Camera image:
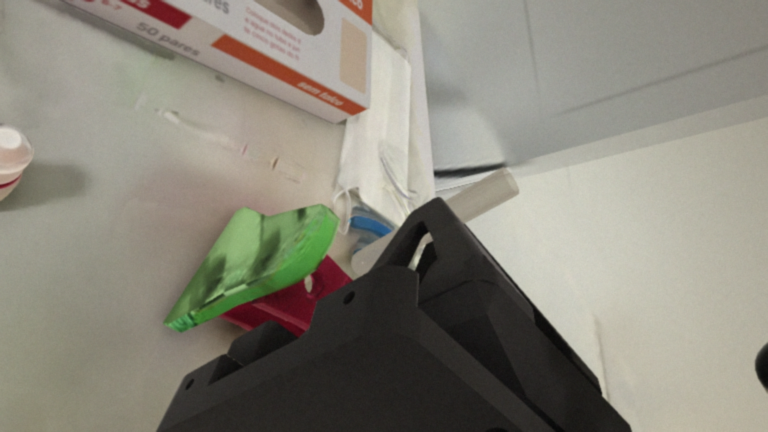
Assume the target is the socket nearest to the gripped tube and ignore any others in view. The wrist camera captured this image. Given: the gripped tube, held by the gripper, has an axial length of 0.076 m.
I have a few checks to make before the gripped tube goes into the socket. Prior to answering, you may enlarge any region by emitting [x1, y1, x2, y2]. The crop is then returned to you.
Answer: [210, 180, 390, 360]
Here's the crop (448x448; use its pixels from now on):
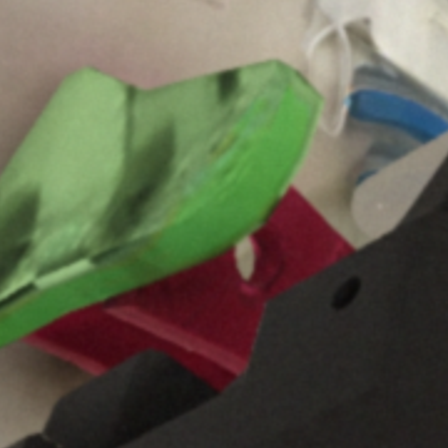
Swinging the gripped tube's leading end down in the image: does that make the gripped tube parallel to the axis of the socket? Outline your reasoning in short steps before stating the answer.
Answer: Leading end at (360, 218)
10 mm back along its center line: (403, 195)
If it were straight, that would be at (403, 212)
The difference has a component of 17.1 px up in the image
At about 5.98 px/mm, that's 17.1 / 5.98 = 2.9 mm
Its rear end leans asin(2.9 / 10) = 17° that way, so its leading end points down in the image
Final answer: no
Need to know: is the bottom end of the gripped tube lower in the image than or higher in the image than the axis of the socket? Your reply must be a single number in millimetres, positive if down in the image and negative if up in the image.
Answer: -3.4
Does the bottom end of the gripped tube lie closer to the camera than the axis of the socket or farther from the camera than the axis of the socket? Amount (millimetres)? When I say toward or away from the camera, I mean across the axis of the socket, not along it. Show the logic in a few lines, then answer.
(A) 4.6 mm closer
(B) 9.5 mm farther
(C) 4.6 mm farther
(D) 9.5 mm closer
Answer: Leading end at (360, 218), socket at (261, 252)
Gap along the axis ≈ 37.0 mm
Pushed straight in, it lands at (222, 240)
Its miss has a component of 37.4 px closer to the camera
Scale that way ≈ 3.92 px/mm
Offset = 37.4 / 3.92 = 9.5 mm
Final answer: D
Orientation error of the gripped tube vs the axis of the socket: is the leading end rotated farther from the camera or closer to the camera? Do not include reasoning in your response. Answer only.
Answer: closer
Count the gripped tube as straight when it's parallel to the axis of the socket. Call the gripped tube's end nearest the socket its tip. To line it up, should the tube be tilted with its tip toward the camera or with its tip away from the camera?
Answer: Tilt it 6° with its tip away from the camera.
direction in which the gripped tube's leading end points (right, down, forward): [-0.75, 0.46, 0.48]
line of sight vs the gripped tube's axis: 55°
